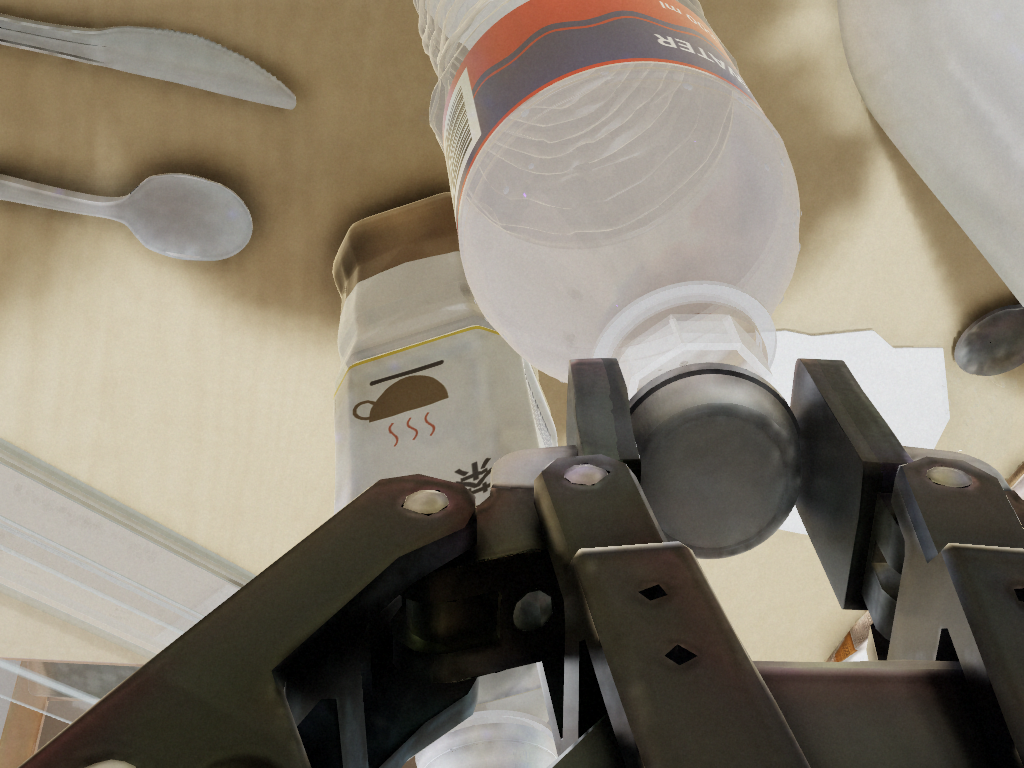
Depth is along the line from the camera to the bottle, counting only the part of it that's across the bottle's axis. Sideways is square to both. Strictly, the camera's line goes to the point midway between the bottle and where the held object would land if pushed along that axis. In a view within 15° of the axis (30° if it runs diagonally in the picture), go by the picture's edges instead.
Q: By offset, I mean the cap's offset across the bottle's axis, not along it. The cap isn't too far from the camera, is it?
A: Yes, it is.

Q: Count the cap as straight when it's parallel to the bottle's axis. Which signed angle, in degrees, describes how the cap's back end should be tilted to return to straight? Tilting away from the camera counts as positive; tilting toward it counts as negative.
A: +24°

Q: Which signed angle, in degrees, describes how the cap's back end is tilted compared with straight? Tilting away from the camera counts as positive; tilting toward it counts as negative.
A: -24°

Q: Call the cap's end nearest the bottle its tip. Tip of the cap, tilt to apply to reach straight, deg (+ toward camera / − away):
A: 24°

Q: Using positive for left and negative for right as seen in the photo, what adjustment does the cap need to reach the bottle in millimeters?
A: -2 mm

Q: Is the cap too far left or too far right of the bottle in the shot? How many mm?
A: Left, 2 mm

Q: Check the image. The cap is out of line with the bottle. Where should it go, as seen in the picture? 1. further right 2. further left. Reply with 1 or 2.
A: 1
